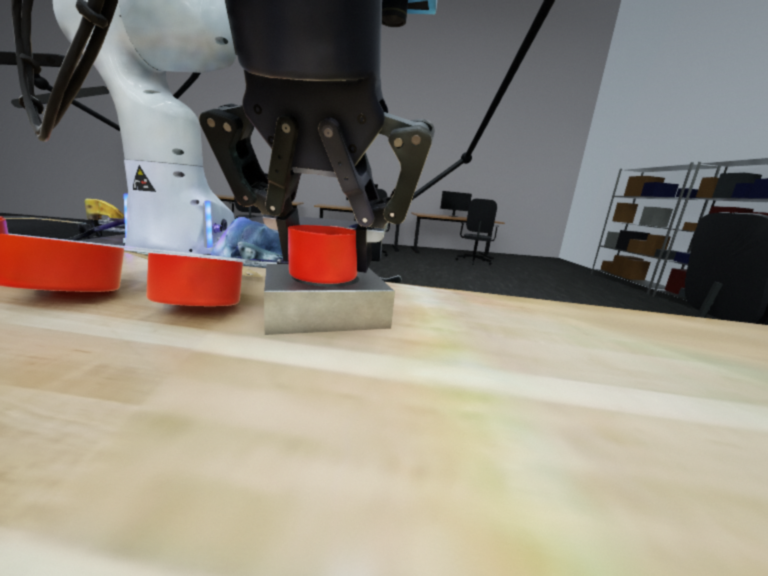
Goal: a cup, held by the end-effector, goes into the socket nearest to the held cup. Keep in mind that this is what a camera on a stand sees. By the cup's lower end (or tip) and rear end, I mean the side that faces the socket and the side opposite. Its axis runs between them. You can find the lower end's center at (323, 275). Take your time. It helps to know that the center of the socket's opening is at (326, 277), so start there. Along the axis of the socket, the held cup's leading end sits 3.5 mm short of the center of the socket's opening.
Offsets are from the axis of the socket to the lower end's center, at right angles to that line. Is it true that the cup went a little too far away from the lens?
No
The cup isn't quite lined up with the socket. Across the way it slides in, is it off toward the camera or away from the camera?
toward
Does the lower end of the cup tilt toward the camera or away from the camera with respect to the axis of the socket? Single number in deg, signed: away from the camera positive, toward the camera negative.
-0.4
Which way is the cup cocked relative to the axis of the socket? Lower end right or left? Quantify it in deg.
0.4° left
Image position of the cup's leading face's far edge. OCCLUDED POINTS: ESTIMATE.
(323, 268)
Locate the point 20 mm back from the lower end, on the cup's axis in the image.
(324, 249)
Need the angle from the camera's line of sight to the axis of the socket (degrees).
75.2
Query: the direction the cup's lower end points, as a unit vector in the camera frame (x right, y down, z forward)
[-0.10, 0.96, 0.27]
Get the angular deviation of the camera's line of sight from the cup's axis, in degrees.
75.8
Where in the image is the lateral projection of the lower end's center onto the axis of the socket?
(326, 272)
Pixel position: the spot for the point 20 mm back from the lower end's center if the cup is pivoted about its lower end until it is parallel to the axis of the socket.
(324, 249)
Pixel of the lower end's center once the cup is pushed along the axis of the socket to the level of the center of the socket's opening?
(323, 280)
